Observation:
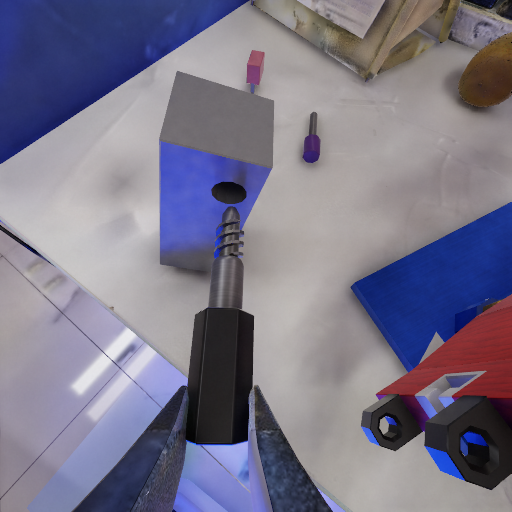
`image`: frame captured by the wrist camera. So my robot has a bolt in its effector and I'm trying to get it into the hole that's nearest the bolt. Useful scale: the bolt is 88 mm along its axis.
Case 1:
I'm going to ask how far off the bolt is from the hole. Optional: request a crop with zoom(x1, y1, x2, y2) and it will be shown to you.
zoom(130, 150, 300, 320)
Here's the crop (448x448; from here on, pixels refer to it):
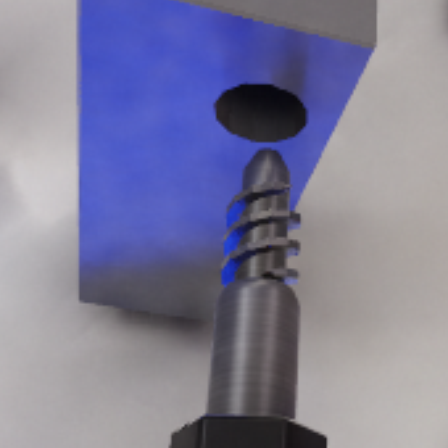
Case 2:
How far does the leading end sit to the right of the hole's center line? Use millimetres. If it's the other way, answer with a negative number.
1.8
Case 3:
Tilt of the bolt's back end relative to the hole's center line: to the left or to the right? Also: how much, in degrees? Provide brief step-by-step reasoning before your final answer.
Leading end at (268, 154)
30 mm back along its center line: (257, 319)
If it were straight, that would be at (252, 317)
The difference has a component of 5.0 px to the right
At about 6.6 px/mm, that's 5.0 / 6.6 = 0.8 mm
Its back end leans asin(0.8 / 30) = 2° that way, so its leading end points to the left
=> 2 degrees right
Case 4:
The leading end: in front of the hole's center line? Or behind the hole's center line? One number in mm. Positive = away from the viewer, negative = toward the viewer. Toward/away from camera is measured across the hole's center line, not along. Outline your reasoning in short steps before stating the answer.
Leading end at (268, 154), hole at (261, 114)
Gap along the axis ≈ 3.1 mm
Pushed straight in, it lands at (269, 138)
Its miss has a component of 23.1 px away from the viewer
Scale that way ≈ 3.64 px/mm
Offset = 23.1 / 3.64 = 6.3 mm
=> 6.3
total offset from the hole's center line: 6.6 mm
